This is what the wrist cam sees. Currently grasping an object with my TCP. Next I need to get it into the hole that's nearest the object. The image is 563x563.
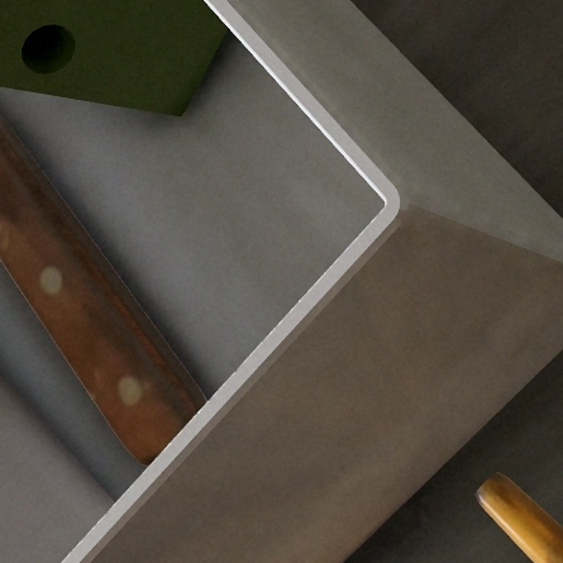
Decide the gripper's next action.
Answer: Move the object 3.3 mm left and 6.0 mm toward the camera. Then push it straight in.
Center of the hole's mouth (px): [49, 49]
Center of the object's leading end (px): [486, 483]
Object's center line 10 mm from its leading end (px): [522, 519]
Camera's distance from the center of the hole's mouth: 21.6 cm
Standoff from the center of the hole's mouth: 122.8 mm
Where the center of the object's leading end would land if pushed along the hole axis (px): [78, 57]
